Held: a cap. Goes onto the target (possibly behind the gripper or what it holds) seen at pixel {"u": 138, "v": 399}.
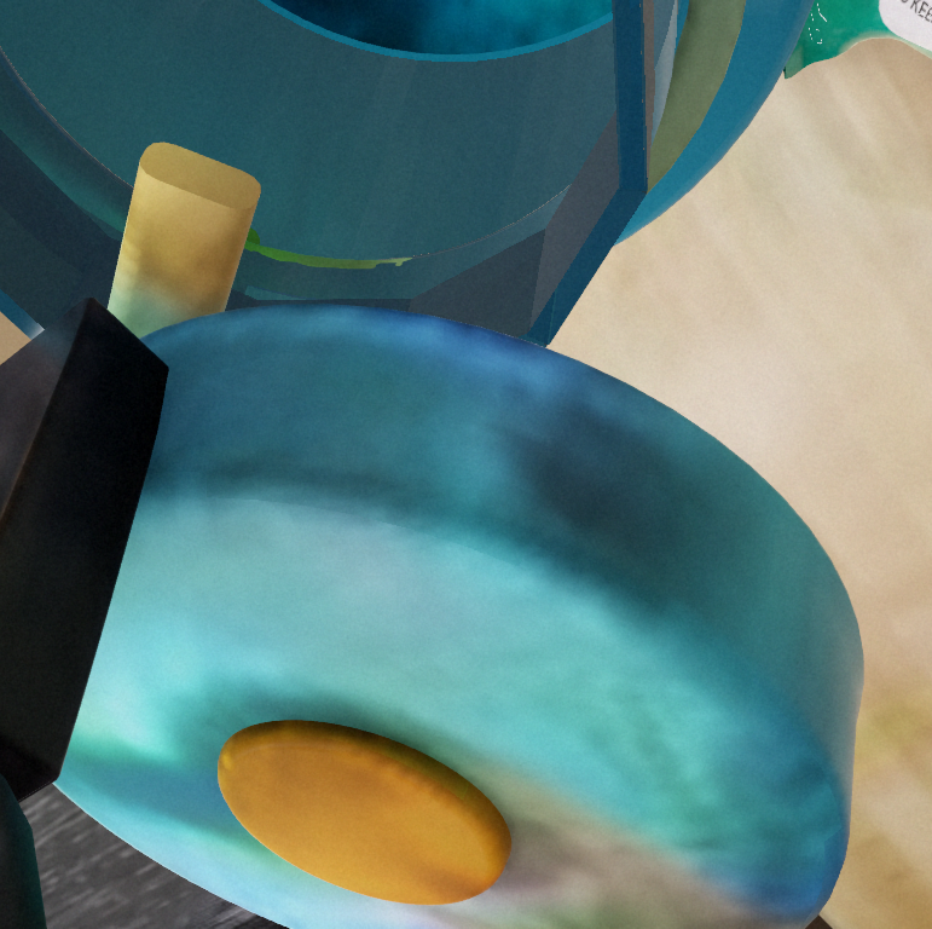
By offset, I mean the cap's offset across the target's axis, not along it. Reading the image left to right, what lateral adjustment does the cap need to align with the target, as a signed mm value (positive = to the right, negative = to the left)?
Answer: -28.6 mm
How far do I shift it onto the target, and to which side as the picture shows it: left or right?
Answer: 28.6 mm to the left
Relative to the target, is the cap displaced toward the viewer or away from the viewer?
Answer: Away from the viewer
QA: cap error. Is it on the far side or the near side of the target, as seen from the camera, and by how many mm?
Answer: Far side, 4.9 mm
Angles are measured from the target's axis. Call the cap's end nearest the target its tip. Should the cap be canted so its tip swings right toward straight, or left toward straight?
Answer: Left
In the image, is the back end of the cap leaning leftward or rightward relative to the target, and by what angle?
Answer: Leftward, 5°
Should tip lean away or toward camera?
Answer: away
